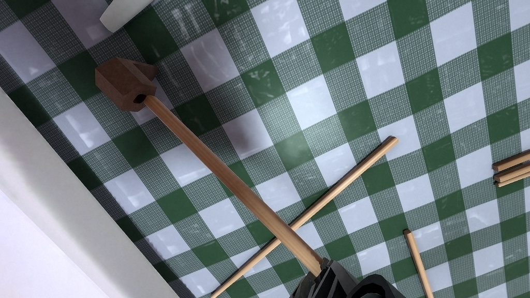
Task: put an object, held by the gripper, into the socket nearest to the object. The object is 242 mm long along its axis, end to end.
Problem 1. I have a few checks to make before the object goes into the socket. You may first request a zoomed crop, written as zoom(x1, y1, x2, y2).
zoom(120, 60, 220, 160)
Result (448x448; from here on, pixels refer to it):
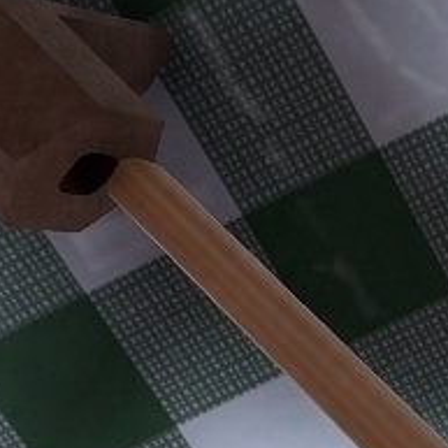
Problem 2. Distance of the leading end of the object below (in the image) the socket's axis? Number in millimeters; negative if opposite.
-3.4
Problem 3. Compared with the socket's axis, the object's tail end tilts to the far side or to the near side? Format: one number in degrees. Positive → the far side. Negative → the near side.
-16
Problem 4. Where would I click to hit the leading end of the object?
(131, 176)
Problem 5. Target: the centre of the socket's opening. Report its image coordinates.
(89, 174)
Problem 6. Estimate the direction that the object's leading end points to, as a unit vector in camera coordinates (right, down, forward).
[-0.73, -0.63, 0.28]
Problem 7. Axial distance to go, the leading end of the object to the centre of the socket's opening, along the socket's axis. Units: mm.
3.7 mm
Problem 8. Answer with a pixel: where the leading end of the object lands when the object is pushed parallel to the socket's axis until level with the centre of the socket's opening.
(110, 155)
